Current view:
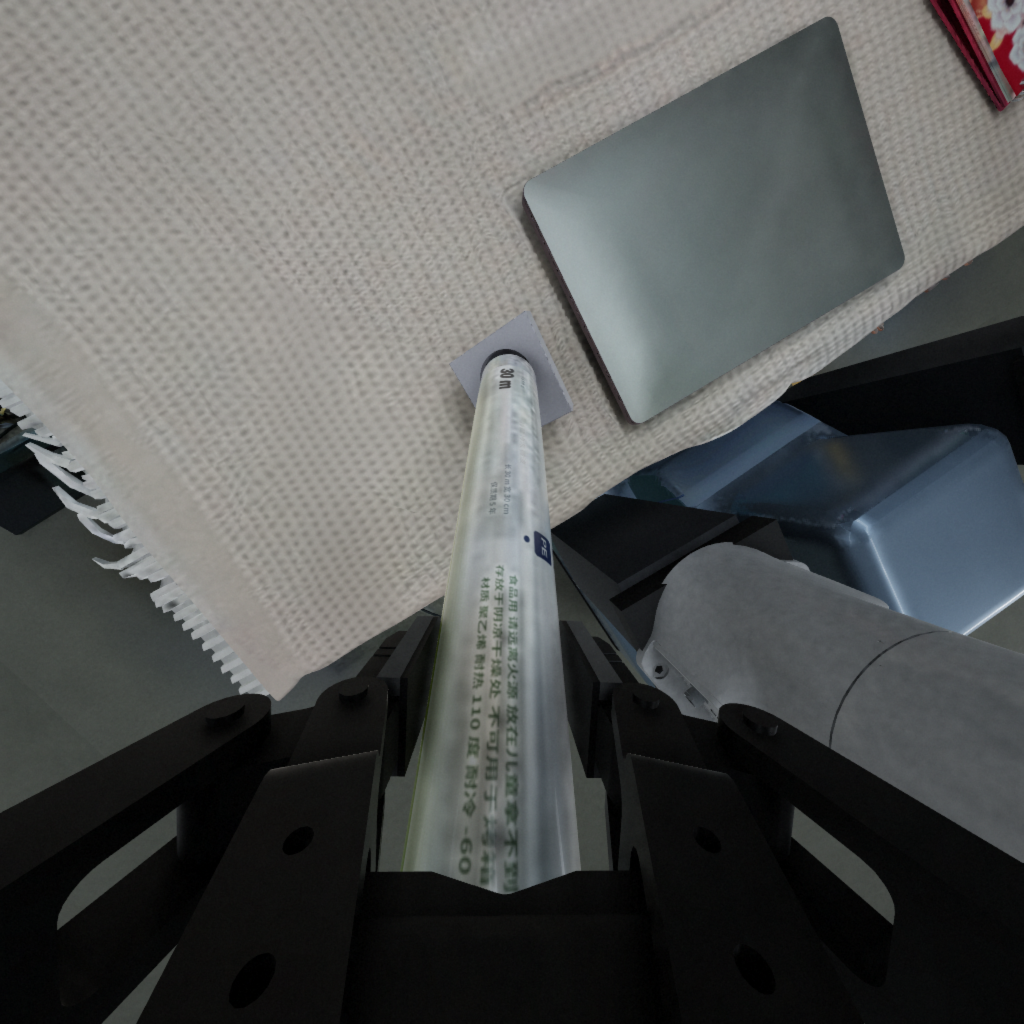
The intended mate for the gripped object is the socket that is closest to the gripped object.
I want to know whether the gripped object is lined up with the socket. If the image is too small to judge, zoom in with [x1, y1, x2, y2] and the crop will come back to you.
[350, 280, 600, 530]
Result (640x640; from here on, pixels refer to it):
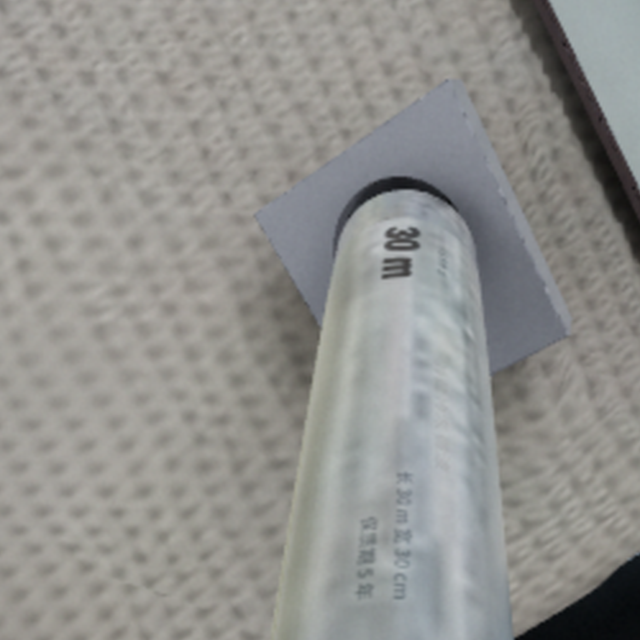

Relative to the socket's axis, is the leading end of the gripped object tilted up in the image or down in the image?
Up

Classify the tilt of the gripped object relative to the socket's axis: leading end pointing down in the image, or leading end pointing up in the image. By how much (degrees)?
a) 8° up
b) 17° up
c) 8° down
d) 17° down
b

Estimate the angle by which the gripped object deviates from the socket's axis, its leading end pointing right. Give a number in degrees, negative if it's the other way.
-10

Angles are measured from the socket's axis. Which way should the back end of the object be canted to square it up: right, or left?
It should be canted left.
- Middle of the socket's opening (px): (400, 254)
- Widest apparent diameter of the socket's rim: 150 px
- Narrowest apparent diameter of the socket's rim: 136 px
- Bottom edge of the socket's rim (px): (401, 326)
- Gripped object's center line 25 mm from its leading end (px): (404, 307)
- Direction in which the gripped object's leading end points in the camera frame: [0.01, -0.75, 0.66]

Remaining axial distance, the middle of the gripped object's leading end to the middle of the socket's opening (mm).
Hard to tell from this far: probably 0 to 16 mm. A closer look would help.
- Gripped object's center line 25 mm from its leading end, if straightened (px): (385, 276)
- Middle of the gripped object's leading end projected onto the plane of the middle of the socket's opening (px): (411, 255)
